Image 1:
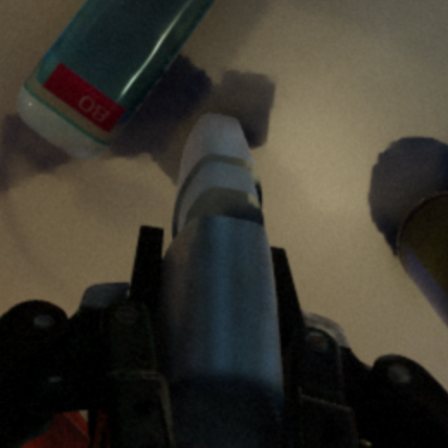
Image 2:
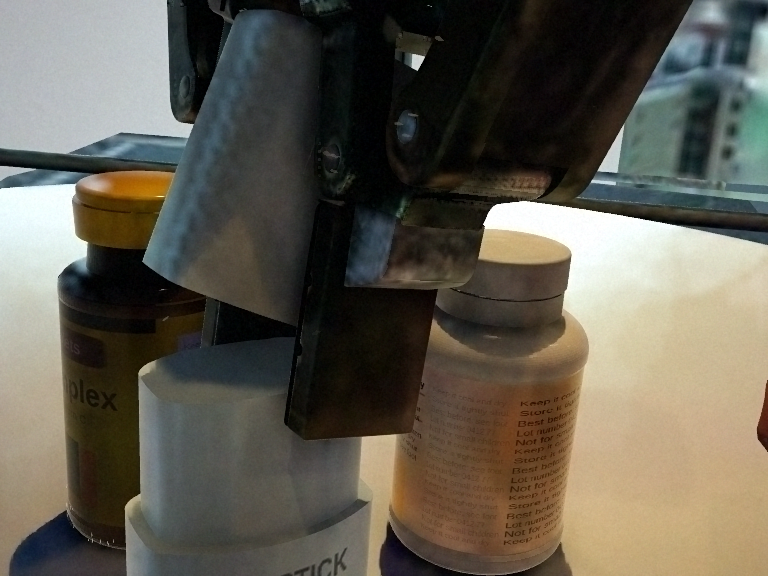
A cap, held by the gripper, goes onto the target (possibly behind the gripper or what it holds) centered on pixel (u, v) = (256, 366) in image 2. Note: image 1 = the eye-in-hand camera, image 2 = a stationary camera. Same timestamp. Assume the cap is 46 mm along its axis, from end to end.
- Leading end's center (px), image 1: x=213, y=274
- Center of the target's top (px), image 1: x=219, y=251
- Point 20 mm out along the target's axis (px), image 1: x=221, y=284
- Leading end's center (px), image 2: x=271, y=307
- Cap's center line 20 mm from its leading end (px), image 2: x=313, y=199
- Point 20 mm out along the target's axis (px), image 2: x=258, y=258
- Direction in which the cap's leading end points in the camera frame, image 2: [-0.36, 0.93, 0.05]
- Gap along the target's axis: 11.5 mm
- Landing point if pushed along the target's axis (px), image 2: x=270, y=368
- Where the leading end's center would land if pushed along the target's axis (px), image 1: x=212, y=256
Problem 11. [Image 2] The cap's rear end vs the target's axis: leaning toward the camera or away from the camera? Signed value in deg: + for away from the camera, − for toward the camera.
12
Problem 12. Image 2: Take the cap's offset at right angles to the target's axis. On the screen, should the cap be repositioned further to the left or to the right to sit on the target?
It should be repositioned further to the left.
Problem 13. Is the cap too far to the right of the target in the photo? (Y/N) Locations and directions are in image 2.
Y
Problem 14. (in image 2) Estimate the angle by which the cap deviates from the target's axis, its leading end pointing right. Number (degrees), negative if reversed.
-19
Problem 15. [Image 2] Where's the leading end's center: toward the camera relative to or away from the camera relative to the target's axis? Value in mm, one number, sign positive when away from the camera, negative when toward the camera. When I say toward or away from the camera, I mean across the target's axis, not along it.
-0.7
